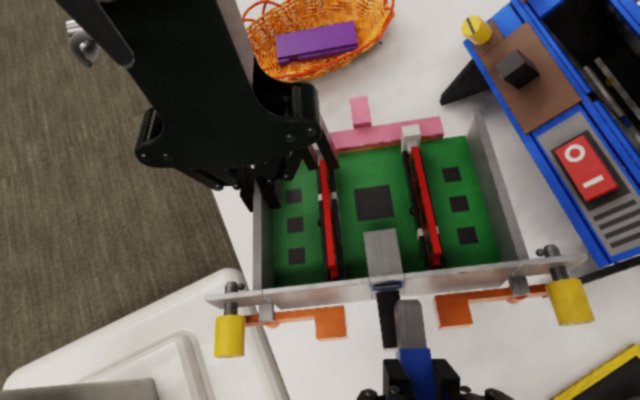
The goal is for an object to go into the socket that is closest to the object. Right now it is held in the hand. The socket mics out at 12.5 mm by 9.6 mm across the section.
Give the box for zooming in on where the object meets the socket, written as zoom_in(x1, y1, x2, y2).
zoom_in(290, 230, 460, 400)
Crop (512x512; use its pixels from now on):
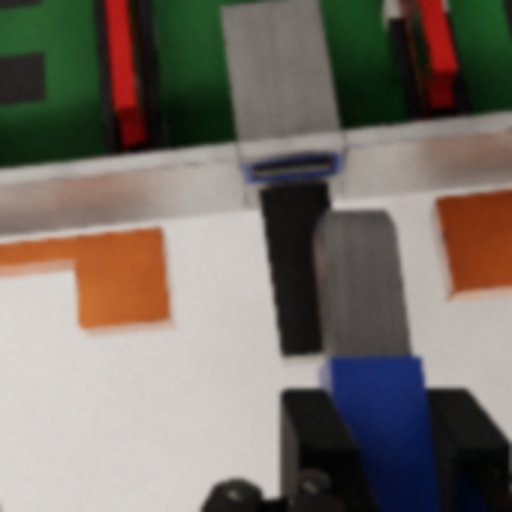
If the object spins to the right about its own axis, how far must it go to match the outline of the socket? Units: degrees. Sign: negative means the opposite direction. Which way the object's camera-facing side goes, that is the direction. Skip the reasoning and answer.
-8.9
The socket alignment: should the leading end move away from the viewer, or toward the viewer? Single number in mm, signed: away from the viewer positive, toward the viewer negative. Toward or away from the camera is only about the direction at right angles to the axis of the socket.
-2.0
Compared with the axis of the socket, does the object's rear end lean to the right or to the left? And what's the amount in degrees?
Left, 3.0°
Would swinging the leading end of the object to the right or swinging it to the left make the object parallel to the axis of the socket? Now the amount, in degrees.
Left, 3.0°
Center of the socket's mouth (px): (293, 169)
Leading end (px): (351, 214)
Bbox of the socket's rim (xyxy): [252, 157, 333, 180]
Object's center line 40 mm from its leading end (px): (381, 483)
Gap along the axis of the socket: 8.1 mm
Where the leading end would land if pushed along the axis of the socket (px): (343, 166)
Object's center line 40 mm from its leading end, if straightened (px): (395, 483)
